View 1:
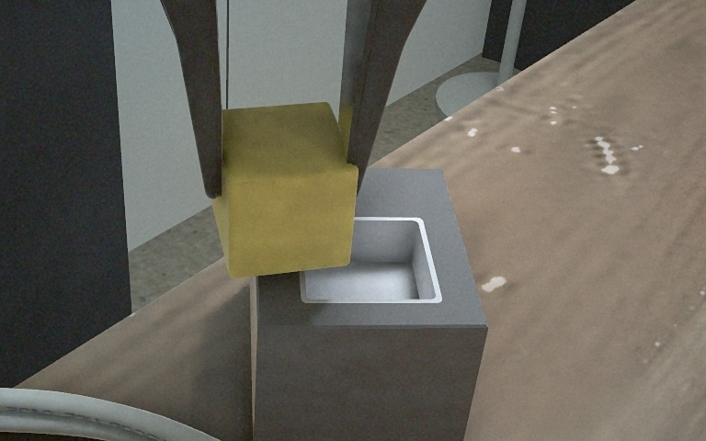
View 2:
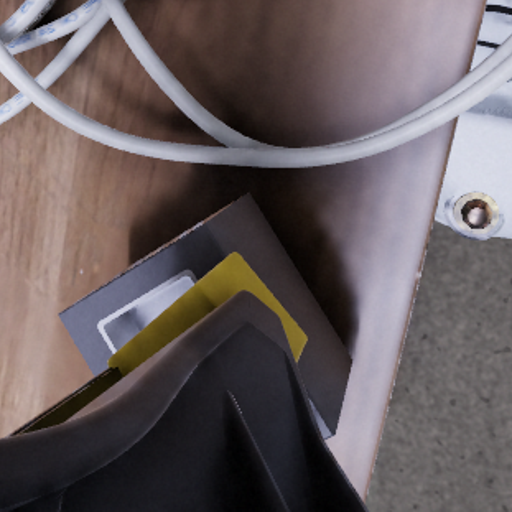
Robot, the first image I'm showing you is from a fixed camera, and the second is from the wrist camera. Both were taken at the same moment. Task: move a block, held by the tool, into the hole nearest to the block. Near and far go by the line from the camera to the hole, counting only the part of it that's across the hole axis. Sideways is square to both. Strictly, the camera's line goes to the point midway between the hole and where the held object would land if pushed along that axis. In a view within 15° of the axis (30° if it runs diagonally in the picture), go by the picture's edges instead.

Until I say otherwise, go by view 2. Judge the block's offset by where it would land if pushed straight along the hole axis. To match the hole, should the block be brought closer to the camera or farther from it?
Farther
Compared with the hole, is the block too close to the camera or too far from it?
Too close
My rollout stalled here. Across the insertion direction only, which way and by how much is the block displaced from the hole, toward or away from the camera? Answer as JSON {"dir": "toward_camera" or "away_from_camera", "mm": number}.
{"dir": "toward_camera", "mm": 17}
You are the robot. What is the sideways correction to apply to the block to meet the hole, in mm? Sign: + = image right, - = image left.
-7 mm
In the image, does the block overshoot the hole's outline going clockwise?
No.
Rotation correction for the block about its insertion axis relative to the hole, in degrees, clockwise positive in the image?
+9
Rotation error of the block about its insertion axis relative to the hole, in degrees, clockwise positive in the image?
-9
